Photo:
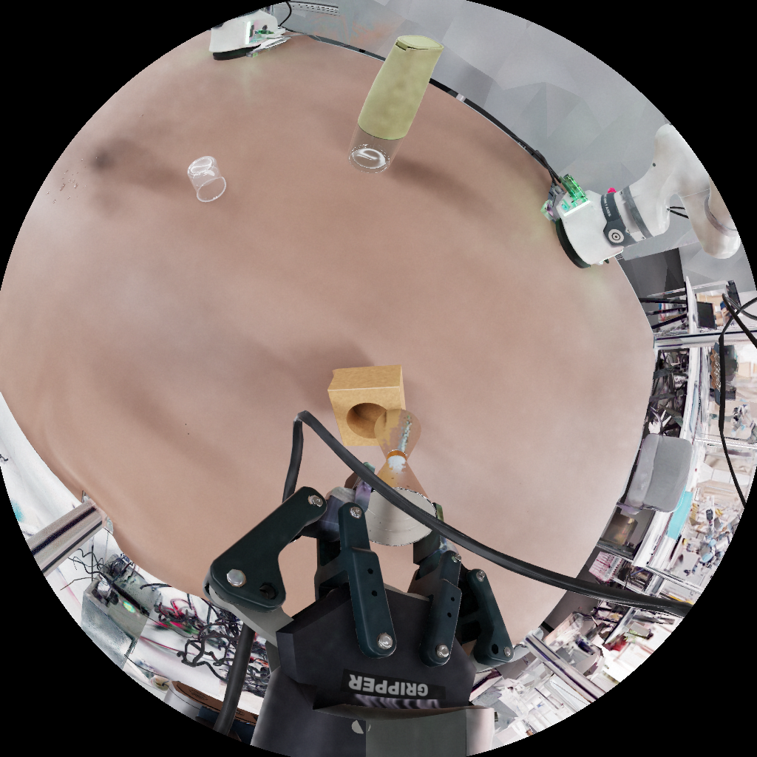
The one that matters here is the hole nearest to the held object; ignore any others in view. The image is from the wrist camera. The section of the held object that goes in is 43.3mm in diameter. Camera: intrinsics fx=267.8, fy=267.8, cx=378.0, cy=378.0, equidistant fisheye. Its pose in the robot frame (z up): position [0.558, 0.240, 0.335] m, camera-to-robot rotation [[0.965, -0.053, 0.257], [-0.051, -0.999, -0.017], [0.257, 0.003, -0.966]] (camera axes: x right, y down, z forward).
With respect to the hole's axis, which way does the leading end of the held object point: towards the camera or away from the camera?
Away

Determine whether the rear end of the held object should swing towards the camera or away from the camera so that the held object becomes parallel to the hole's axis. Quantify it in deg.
17° away

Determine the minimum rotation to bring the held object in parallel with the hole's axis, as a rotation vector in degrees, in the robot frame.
[16, -3, 5]

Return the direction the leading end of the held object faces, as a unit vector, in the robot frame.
[0.34, 0.24, -0.91]
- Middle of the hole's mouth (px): (369,421)
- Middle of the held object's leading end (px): (397,430)
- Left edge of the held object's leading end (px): (374,427)
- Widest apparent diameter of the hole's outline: 47 px
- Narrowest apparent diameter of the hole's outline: 35 px
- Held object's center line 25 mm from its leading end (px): (397,443)
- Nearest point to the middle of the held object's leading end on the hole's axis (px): (368,426)
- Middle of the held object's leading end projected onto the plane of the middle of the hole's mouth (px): (398,425)
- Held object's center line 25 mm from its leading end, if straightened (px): (396,449)
